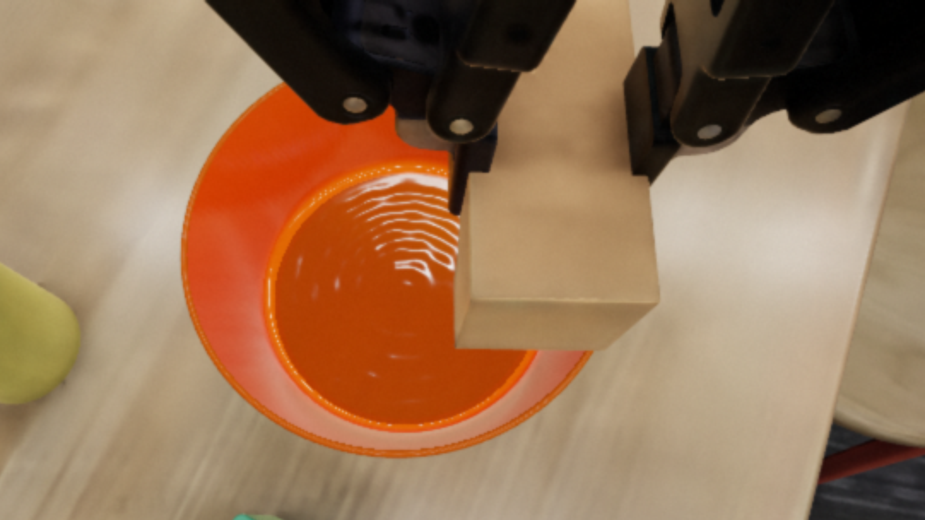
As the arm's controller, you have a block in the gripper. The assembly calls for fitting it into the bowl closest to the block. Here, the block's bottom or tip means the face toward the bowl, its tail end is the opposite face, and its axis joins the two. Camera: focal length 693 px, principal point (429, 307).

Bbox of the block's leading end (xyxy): [451, 86, 604, 351]

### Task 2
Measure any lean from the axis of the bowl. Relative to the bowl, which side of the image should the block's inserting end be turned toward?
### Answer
Right

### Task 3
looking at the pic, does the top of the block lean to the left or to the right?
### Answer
right
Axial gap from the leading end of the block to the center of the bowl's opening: 6 mm

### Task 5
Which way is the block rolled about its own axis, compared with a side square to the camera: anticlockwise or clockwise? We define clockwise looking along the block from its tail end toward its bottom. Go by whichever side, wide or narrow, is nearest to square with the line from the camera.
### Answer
Anticlockwise
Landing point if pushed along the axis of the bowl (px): (521, 220)
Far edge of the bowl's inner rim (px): (420, 53)
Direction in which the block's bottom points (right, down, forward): [-0.04, 0.30, 0.95]

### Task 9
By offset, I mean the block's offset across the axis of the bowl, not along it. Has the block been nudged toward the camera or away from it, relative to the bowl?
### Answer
Away from it
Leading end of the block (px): (523, 211)
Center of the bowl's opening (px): (401, 233)
